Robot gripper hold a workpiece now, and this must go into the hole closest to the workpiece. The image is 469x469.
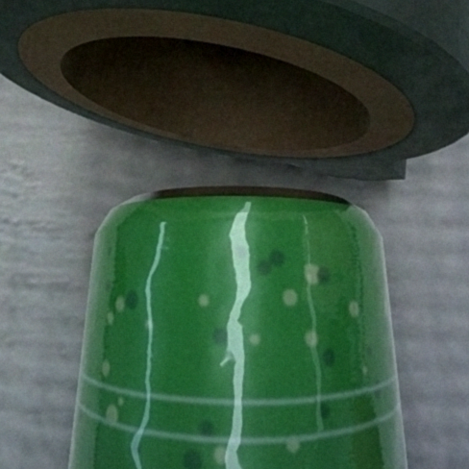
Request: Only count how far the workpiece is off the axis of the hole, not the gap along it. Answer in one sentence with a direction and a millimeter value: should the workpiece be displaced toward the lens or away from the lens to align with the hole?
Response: It should be displaced 9 mm toward the lens.
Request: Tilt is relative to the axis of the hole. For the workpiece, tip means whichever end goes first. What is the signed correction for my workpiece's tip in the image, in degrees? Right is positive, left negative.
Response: 9.3°
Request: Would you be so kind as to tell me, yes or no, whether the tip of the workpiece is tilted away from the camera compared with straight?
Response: Yes
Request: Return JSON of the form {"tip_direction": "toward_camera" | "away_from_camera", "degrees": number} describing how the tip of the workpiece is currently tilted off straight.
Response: {"tip_direction": "away_from_camera", "degrees": 4.5}
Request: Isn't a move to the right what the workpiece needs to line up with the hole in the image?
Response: No
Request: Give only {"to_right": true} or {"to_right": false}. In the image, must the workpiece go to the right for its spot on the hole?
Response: {"to_right": false}
